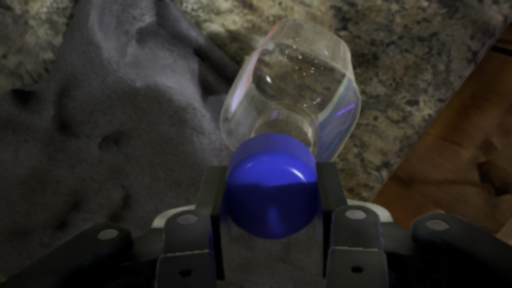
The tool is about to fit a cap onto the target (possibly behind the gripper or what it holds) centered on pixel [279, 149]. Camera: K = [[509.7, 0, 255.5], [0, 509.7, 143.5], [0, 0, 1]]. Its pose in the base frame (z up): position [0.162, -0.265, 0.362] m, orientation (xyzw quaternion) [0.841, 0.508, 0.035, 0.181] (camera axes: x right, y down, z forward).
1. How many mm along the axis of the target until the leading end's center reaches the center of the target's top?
30.4 mm

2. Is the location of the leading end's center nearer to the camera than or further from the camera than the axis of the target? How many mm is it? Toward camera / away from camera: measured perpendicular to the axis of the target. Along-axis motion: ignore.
1.7 mm nearer

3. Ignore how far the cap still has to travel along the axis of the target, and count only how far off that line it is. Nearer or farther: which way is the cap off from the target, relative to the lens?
Nearer

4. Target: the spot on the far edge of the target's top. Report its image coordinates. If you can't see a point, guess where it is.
(273, 177)

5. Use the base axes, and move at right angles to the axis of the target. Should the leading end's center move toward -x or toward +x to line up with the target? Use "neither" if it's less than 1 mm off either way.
+x

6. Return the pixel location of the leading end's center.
(272, 175)

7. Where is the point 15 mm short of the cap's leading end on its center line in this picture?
(271, 194)

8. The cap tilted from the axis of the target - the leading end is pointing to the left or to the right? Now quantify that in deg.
5 degrees left

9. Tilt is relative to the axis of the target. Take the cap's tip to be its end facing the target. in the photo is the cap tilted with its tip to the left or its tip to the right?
left

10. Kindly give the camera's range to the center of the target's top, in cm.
20.4 cm

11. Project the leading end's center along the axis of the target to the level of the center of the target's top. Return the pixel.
(279, 145)

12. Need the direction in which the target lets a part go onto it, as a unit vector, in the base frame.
[0.00, 0.00, -1.00]

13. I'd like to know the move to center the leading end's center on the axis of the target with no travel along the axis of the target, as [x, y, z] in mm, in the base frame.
[1.6, -0.7, 0.0]

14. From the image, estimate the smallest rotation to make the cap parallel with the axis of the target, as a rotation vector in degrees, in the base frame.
[4, -2, 0]
